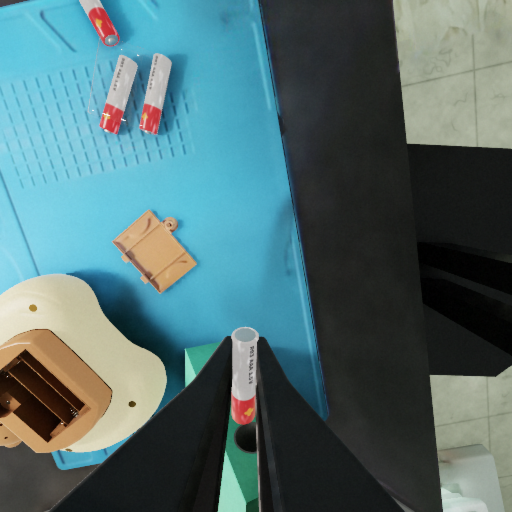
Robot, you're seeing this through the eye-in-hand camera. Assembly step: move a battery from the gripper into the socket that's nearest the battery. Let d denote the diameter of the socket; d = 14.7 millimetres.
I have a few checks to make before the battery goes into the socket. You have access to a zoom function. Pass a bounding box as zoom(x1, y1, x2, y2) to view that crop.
zoom(180, 330, 350, 500)
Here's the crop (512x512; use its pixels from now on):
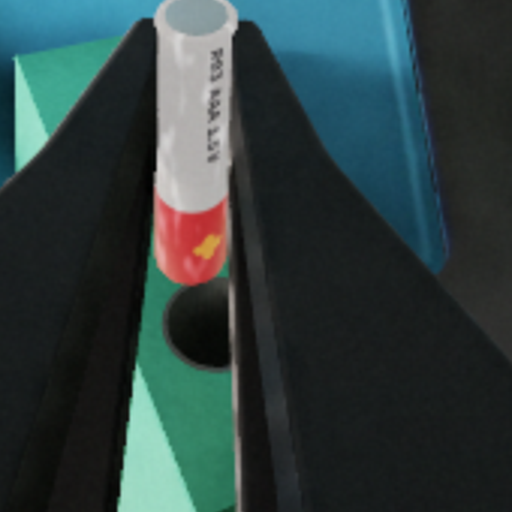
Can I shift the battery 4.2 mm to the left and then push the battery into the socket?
No. That move goes the wrong way. Tilt the battery's back end 10.7° away from the viewer, pivoting on its leading end. Shift the battery 4.2 mm to the right. Then slide it straight in.
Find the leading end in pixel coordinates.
(190, 257)
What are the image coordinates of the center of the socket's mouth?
(216, 321)
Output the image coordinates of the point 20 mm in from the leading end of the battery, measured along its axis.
(193, 155)
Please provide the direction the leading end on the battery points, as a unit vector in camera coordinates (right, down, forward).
[-0.03, 0.93, 0.38]
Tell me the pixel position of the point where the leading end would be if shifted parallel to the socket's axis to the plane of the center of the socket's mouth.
(188, 318)
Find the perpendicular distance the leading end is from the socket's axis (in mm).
4.2 mm
